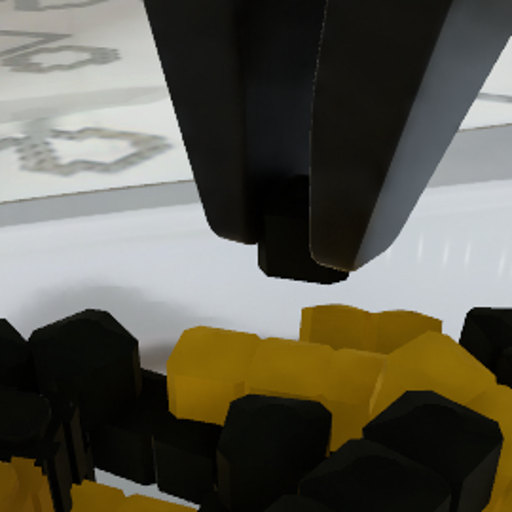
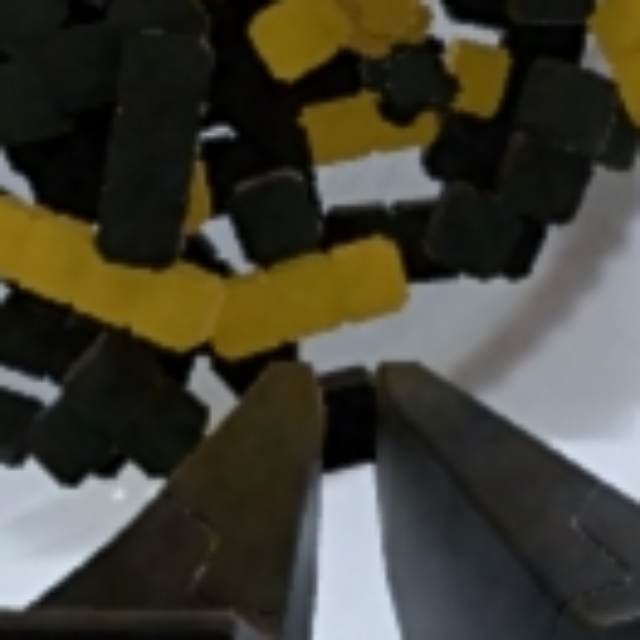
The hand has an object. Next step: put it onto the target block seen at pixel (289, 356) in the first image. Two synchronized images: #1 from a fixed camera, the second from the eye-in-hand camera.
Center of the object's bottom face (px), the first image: (310, 257)
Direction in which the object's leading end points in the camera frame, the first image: [-0.04, 0.79, 0.61]
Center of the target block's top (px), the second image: (306, 304)
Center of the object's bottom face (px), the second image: (341, 408)
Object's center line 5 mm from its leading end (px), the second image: (345, 423)
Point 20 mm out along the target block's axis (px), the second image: (309, 356)
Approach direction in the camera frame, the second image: [0.06, -0.16, 0.99]
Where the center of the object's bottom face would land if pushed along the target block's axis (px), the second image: (339, 398)
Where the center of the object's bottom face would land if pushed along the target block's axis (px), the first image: (309, 288)

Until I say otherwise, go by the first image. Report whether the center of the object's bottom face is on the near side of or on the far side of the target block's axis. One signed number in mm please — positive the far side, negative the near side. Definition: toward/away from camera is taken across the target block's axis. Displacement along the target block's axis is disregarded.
+10.7

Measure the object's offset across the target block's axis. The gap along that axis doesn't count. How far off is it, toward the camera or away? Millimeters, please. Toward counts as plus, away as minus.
-10.7 mm

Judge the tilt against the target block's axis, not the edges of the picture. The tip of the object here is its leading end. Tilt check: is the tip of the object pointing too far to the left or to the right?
right

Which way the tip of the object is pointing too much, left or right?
It points too much to the right.

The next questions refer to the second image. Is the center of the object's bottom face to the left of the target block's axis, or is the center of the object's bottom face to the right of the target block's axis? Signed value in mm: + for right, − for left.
+2.4

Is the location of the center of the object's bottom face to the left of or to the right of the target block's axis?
Right

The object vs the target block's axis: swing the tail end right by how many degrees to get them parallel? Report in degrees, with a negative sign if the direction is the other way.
-2.7
